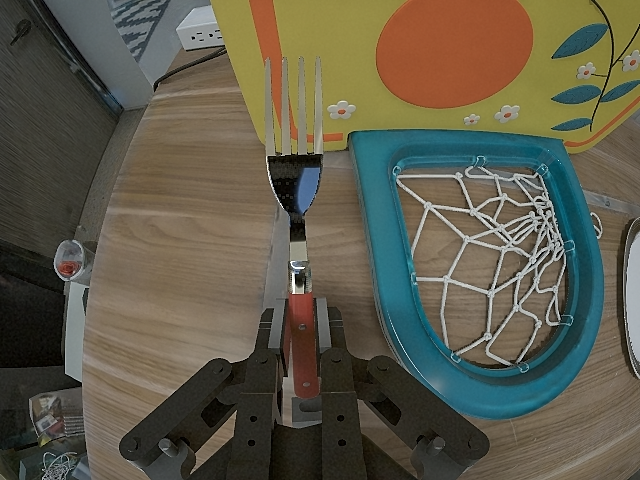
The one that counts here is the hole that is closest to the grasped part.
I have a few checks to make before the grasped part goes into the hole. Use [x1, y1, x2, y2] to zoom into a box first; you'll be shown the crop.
[230, 310, 360, 440]
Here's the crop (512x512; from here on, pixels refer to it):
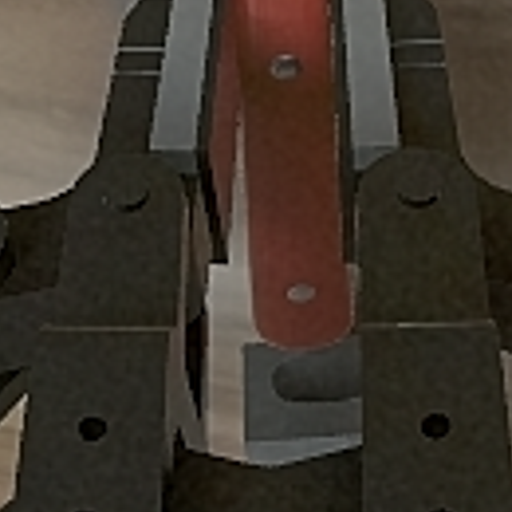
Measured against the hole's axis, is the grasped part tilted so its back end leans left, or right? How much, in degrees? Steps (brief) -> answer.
Leading end at (304, 336)
50 mm back along its center line: (290, 135)
If it were straight, that would be at (281, 118)
The difference has a component of 7.1 px right
At about 6.81 px/mm, that's 7.1 / 6.81 = 1.0 mm
Its back end leans asin(1.0 / 50) = 1° that way, so its leading end points left
Answer: 1 degree right
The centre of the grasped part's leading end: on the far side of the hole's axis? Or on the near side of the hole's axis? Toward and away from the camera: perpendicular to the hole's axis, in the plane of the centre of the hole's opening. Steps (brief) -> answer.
Leading end at (304, 336), hole at (324, 377)
Gap along the axis ≈ 6.9 mm
Pushed straight in, it lands at (307, 361)
Its miss has a component of 18.3 px to the far side
Scale that way ≈ 4.16 px/mm
Offset = 18.3 / 4.16 = 4.4 mm
Answer: Far side
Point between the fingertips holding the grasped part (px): (282, 37)
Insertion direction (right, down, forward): [0.04, 0.95, 0.30]
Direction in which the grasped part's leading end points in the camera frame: [0.01, 0.93, 0.37]
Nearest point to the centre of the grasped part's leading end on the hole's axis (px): (321, 353)
